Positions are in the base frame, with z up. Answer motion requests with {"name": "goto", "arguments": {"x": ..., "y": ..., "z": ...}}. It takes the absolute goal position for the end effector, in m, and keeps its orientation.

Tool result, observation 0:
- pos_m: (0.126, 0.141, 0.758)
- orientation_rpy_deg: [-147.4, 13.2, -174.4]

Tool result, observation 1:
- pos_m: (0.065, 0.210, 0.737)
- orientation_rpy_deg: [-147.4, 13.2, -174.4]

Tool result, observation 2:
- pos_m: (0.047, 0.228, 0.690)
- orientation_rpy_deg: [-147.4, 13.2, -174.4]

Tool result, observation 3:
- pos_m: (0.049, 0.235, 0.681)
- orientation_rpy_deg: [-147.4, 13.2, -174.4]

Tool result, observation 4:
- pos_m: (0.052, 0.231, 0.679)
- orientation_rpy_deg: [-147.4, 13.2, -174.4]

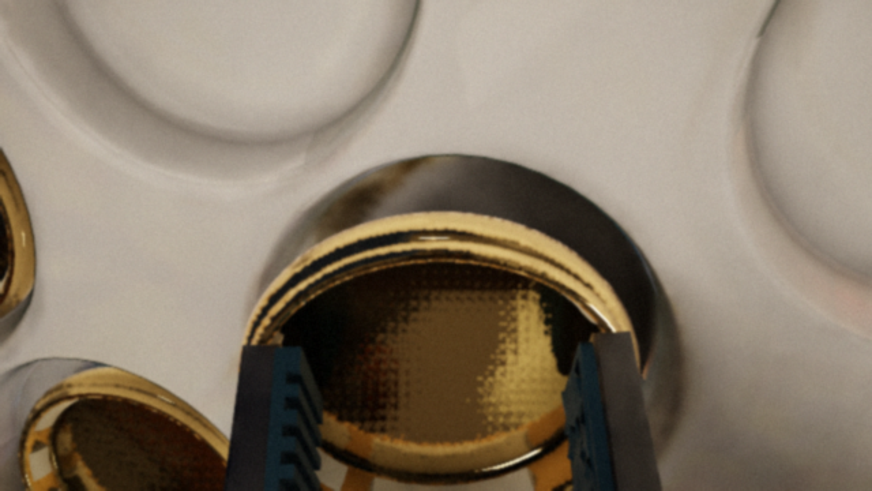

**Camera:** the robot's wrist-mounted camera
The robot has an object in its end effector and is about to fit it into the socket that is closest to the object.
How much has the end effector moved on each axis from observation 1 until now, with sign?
(-0.013, 0.021, -0.058)
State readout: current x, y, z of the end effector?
(0.052, 0.231, 0.679)
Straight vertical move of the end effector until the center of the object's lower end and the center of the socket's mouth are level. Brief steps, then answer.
Now at (0.052, 0.231, 0.679)
Move by (0.000, 0.000, -0.012)
x: 0.052 + 0.000 = 0.052
y: 0.231 + 0.000 = 0.231
z: 0.679 - 0.012 = 0.667
Answer: {"name": "goto", "arguments": {"x": 0.052, "y": 0.231, "z": 0.667}}
